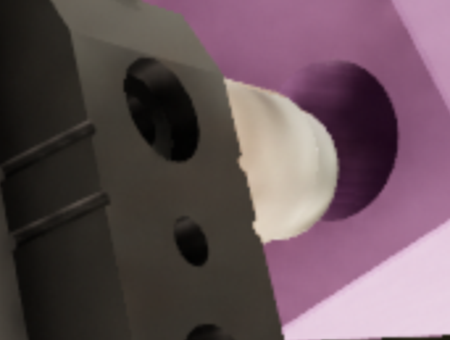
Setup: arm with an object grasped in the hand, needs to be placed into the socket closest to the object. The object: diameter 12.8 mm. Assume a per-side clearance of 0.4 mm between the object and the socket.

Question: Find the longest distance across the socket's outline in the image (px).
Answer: 162

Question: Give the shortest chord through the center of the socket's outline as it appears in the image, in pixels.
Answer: 136

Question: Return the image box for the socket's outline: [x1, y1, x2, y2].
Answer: [261, 59, 397, 221]

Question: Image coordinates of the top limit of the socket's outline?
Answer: (334, 59)

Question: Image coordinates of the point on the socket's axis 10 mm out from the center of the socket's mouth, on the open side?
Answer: (255, 133)

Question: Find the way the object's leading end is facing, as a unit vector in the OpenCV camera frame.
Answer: [0.69, 0.12, 0.72]

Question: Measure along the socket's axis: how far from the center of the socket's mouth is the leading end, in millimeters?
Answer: 2.2 mm

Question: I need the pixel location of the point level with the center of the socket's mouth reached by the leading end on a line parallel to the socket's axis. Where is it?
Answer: (303, 176)

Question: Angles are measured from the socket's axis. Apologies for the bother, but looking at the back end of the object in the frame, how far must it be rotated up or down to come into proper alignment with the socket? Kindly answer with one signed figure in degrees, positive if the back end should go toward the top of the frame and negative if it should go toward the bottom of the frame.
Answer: -4°

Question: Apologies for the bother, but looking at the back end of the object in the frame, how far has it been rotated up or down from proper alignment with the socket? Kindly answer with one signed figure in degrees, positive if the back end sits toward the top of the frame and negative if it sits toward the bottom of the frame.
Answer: +4°

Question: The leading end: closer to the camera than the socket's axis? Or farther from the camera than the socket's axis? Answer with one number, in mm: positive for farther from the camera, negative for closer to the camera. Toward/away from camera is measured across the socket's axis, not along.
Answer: 2.1

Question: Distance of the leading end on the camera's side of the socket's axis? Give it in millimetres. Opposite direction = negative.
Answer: -2.1
